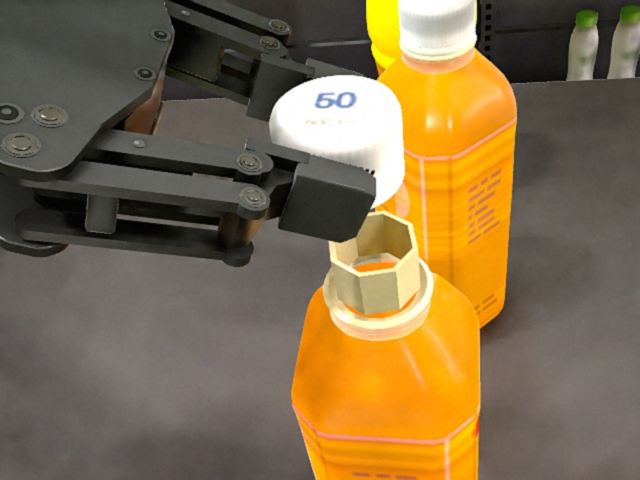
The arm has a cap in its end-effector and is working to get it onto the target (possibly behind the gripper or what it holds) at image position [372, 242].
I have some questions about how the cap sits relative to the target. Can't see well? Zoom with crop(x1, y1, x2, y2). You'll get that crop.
crop(140, 30, 460, 350)
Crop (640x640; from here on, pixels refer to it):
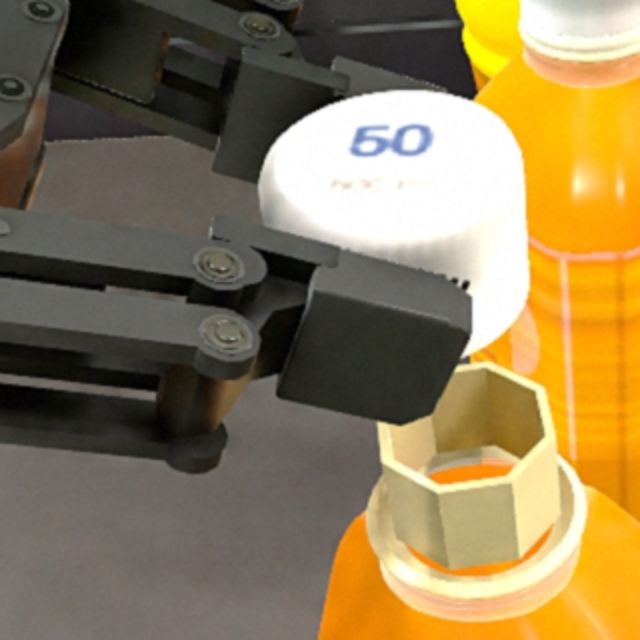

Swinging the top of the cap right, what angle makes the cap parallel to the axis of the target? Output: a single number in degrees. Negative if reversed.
-1

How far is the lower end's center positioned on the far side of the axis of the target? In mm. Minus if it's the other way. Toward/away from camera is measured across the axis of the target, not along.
0.3
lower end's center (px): (404, 288)
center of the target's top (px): (464, 424)
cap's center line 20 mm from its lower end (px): (388, 160)
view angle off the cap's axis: 51 degrees
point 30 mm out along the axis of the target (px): (443, 261)
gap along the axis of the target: 26.2 mm
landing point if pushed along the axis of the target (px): (426, 428)
